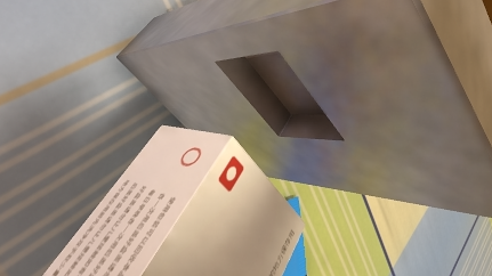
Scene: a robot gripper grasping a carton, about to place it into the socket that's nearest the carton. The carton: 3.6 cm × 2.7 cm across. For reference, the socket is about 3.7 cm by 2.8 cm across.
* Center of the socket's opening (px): (278, 100)
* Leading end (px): (233, 173)
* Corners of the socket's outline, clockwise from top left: (214, 61), (278, 50), (345, 141), (278, 136)
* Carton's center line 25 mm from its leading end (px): (175, 268)
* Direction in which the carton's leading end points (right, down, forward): [0.49, -0.70, 0.52]
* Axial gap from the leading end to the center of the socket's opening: 27.9 mm
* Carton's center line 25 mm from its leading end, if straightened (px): (175, 268)
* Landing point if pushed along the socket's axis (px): (283, 93)

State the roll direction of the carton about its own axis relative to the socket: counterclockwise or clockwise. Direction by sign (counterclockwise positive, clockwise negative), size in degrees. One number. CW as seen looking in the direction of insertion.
-6

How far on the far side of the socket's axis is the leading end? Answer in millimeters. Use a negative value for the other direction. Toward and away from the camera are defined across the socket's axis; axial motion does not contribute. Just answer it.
-5.2
